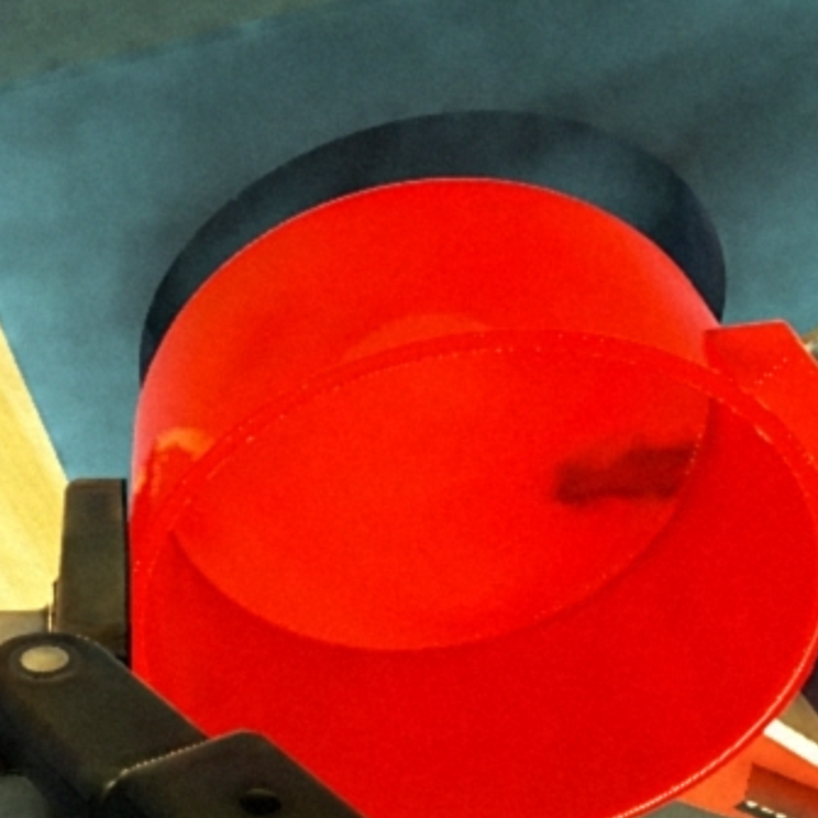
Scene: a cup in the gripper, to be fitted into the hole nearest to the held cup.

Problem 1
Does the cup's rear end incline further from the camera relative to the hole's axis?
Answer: No
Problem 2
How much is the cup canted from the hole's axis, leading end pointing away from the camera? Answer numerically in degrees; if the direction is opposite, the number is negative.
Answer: 12
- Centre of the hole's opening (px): [427, 354]
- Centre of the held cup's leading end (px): [422, 435]
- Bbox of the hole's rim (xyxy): [138, 110, 726, 537]
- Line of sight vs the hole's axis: 46 degrees
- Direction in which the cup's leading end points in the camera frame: [0.02, -0.59, 0.81]
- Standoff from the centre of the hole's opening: 14.1 mm
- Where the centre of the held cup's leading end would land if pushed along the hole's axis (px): [402, 356]
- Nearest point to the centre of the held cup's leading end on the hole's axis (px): [448, 434]
